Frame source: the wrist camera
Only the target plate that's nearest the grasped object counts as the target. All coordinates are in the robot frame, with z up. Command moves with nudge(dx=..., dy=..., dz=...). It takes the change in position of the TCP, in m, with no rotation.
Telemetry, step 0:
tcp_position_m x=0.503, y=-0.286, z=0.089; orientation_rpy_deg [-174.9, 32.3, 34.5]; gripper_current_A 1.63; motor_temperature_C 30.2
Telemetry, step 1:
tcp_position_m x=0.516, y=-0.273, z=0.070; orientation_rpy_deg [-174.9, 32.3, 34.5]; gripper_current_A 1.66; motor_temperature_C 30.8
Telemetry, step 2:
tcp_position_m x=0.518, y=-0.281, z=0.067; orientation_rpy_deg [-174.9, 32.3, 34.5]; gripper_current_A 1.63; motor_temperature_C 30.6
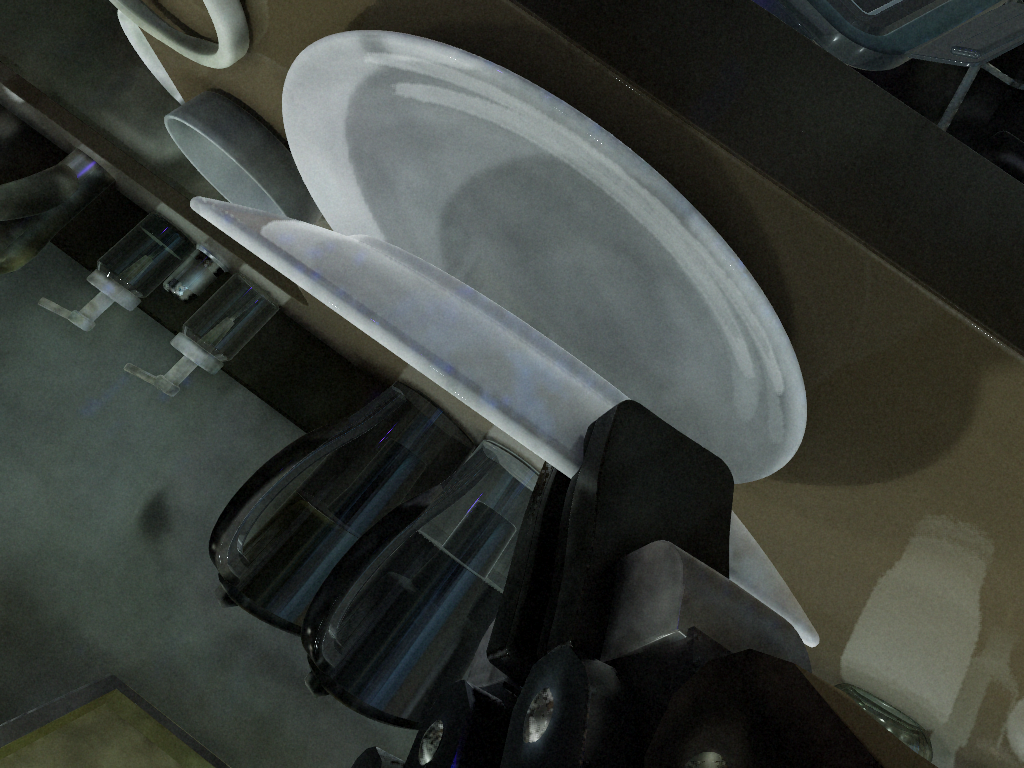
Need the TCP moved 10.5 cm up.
nudge(dx=0.000, dy=0.000, dz=0.105)
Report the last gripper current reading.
1.63 A
